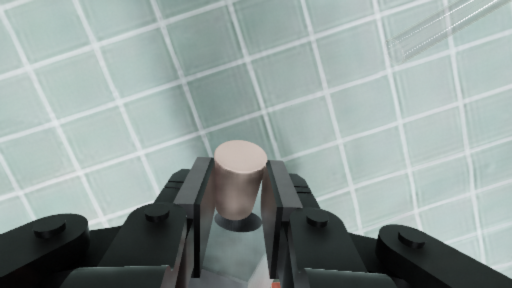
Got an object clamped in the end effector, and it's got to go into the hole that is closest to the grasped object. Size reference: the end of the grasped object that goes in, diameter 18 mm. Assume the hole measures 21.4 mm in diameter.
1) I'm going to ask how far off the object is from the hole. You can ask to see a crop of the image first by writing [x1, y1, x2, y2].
[120, 90, 310, 280]
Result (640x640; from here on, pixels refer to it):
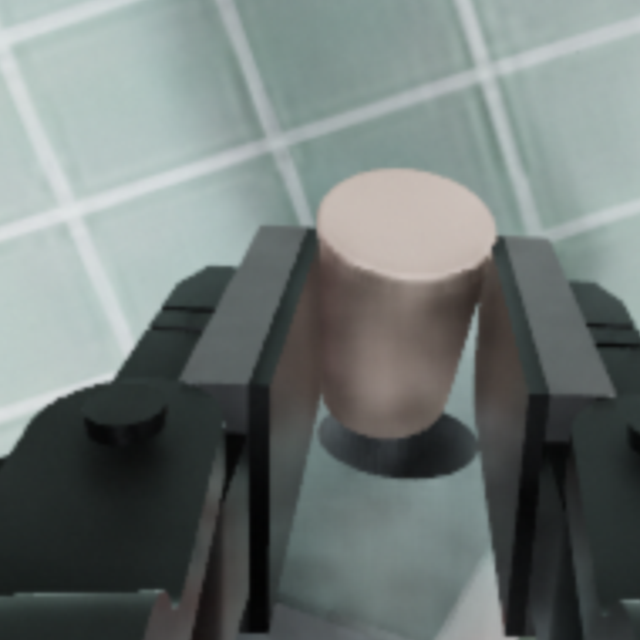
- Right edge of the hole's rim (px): [478, 445]
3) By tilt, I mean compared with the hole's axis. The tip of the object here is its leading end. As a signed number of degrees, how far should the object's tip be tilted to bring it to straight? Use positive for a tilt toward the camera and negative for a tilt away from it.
+24°
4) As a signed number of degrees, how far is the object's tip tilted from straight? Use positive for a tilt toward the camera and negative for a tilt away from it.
-24°
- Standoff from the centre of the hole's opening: 9.8 mm
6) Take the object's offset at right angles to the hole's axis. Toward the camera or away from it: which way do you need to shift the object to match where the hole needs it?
Away
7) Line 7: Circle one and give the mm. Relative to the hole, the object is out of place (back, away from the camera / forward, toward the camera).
Forward, toward the camera, 7.0 mm
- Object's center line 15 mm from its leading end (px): [396, 300]
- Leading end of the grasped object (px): [384, 388]
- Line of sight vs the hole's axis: 63 deg
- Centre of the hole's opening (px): [398, 436]
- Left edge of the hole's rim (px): [318, 427]
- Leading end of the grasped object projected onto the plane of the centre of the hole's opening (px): [375, 460]
